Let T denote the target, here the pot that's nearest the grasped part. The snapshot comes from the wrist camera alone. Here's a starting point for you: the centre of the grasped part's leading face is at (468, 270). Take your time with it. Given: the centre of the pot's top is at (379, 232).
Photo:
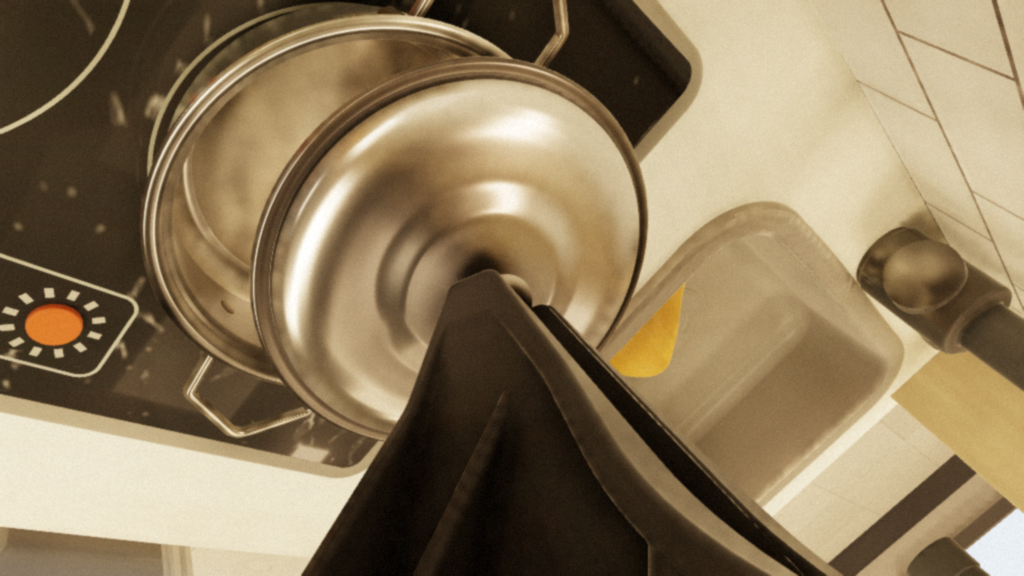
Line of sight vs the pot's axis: 37°
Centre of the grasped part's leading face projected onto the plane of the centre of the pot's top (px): (434, 218)
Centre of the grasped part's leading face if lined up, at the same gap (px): (409, 287)
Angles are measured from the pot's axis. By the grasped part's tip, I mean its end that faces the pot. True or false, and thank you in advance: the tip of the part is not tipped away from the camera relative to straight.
False
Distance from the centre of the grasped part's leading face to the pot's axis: 13.6 mm
